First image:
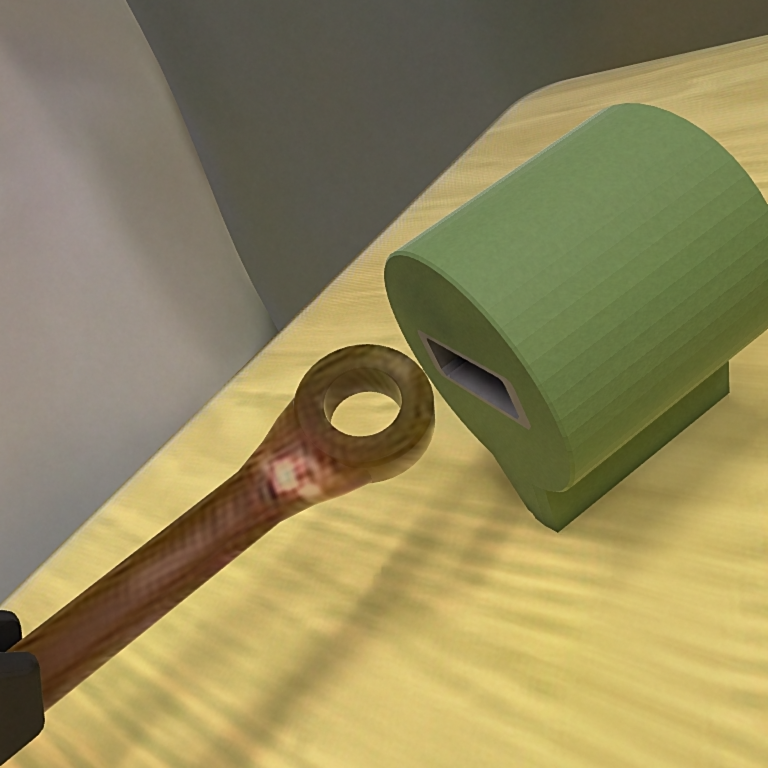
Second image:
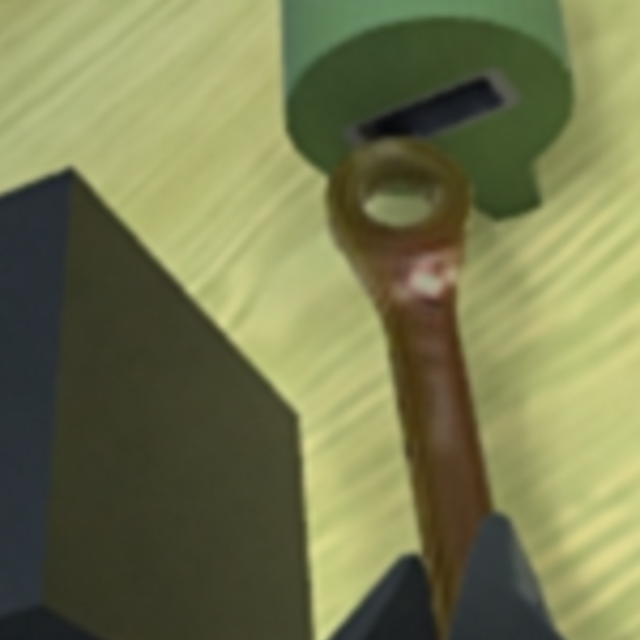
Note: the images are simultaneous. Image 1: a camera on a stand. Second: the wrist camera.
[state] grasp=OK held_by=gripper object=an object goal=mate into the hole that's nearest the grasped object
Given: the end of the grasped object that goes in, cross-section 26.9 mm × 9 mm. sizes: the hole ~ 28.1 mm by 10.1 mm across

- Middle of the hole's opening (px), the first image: [470, 376]
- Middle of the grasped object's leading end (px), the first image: [416, 371]
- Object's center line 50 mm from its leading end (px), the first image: [209, 534]
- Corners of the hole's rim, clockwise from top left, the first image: [424, 336], [502, 379], [521, 422], [443, 373]
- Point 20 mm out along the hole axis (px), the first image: [387, 437]
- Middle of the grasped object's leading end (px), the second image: [388, 150]
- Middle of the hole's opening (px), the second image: [430, 116]
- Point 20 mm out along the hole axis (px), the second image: [438, 203]
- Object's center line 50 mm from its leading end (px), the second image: [429, 376]
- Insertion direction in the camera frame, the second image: [-0.07, -0.90, 0.44]
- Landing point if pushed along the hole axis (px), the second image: [386, 121]
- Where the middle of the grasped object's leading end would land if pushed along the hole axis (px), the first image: [443, 352]
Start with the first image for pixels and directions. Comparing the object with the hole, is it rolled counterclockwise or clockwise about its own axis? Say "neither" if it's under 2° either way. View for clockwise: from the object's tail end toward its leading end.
Clockwise
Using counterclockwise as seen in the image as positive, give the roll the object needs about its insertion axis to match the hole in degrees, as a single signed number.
31
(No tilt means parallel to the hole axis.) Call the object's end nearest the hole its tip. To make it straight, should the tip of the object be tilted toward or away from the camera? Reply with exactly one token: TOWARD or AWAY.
TOWARD
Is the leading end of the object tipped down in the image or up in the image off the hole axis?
Up
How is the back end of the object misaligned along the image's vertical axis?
Tilted down
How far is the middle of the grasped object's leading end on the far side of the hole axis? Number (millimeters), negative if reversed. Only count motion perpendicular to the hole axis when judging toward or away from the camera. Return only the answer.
5
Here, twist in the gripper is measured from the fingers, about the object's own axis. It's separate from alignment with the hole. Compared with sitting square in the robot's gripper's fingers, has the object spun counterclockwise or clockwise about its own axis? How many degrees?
Clockwise, 23°
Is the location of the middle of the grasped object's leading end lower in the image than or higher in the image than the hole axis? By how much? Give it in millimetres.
Higher, 7 mm
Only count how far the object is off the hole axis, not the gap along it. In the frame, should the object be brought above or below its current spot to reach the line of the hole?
Below
